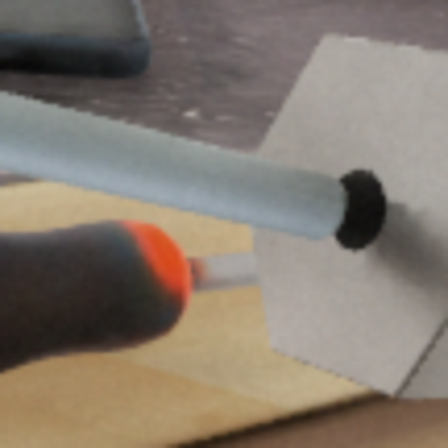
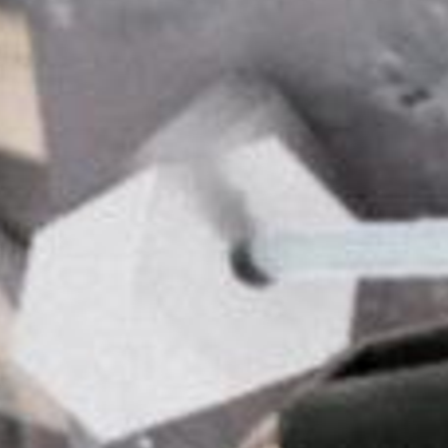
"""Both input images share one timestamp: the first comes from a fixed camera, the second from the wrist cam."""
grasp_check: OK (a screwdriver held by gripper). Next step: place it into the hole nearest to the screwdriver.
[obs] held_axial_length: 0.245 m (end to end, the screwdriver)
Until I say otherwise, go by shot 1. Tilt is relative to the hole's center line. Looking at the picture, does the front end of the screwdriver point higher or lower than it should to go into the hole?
lower
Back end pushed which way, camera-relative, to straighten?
Toward the camera.
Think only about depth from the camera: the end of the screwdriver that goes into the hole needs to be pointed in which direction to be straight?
Away from the camera
